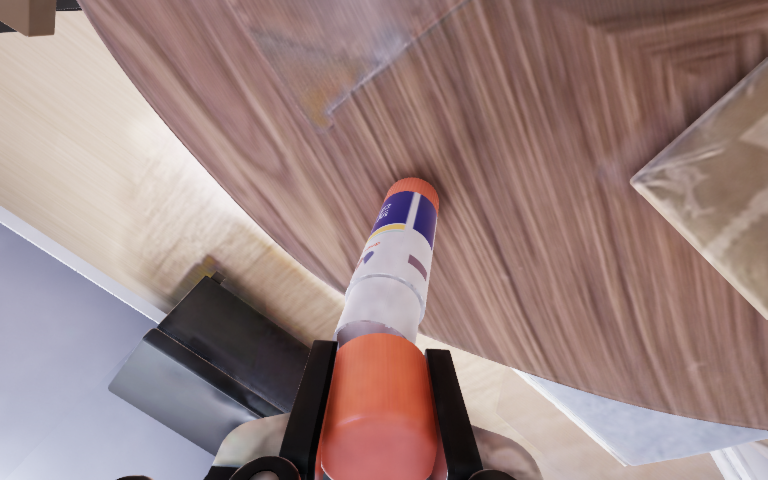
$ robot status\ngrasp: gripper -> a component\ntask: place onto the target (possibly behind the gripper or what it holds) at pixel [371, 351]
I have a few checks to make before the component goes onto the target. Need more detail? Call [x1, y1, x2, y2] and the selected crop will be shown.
[260, 270, 470, 480]
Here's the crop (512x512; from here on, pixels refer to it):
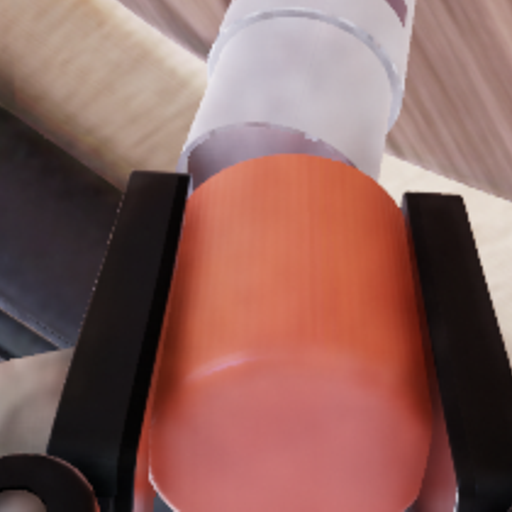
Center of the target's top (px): (272, 197)
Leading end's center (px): (290, 246)
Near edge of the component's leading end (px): (311, 153)
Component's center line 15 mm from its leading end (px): (290, 360)
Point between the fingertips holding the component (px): (292, 248)
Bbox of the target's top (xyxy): [174, 122, 373, 265]
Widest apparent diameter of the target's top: 204 px
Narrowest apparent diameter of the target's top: 136 px
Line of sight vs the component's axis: 45 degrees
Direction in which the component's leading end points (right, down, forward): [-0.01, -0.42, 0.91]
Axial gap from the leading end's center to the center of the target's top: 4.7 mm
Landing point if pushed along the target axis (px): (298, 214)
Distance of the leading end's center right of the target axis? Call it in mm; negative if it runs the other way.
+3.4
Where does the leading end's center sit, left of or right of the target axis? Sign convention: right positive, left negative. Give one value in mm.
+3.4
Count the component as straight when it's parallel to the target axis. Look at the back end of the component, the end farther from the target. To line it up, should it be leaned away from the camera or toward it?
Away
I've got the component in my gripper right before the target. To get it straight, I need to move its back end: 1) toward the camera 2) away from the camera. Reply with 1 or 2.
2
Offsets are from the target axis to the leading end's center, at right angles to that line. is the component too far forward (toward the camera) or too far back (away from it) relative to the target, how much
too far back, 1.7 mm
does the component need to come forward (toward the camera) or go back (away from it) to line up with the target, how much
forward, 1.7 mm
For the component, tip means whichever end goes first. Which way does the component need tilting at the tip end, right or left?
Right
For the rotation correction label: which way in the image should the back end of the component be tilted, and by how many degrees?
Left, 10°
